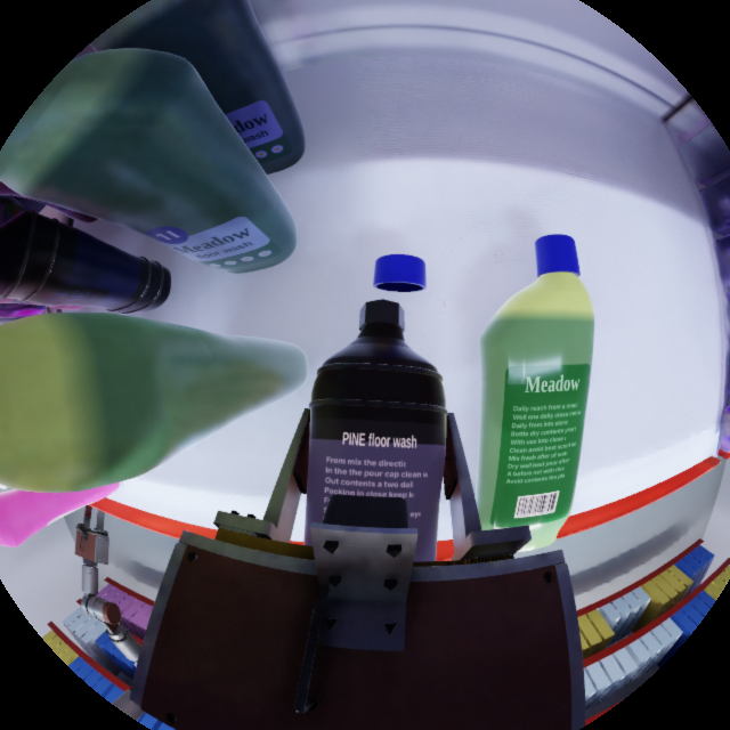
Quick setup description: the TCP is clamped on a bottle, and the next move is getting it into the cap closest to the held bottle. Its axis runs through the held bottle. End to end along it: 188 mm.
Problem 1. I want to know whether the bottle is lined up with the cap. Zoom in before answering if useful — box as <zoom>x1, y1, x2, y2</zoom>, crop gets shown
<zoom>250, 260, 470, 480</zoom>
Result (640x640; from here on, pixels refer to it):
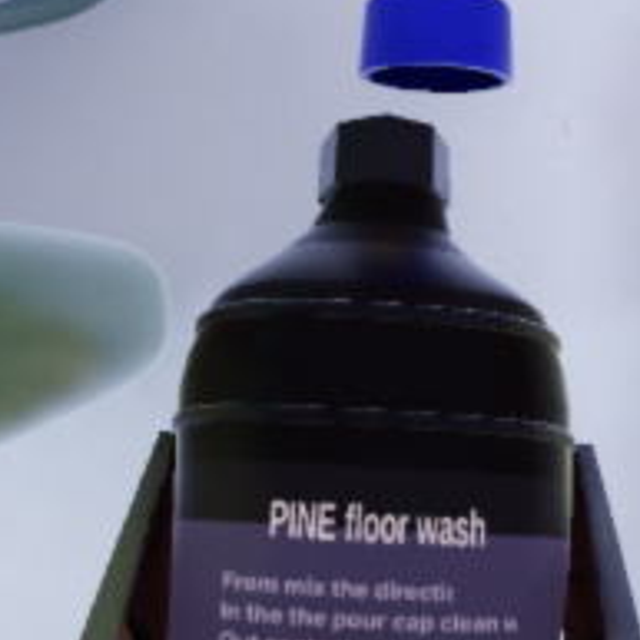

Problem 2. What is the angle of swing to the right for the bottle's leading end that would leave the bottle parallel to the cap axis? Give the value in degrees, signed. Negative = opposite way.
1

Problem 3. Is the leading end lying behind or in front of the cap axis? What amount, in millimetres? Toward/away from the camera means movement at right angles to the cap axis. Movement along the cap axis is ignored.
Unclear from this view: probably between 4.0 mm in front and 12.0 mm behind. I'd look again from closer, or from another side.

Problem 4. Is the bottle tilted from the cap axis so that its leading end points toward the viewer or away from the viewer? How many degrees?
away, 23°

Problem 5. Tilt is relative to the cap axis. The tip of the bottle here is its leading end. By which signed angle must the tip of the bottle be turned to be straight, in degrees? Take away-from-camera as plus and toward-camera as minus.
-23°
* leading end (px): [385, 146]
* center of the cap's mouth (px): [435, 79]
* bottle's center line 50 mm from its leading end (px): [375, 376]
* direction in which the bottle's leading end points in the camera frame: [0.06, -0.95, 0.32]
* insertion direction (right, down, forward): [0.04, -1.00, -0.08]
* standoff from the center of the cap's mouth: 14.3 mm
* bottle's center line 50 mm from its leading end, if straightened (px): [374, 380]
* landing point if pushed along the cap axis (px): [387, 80]
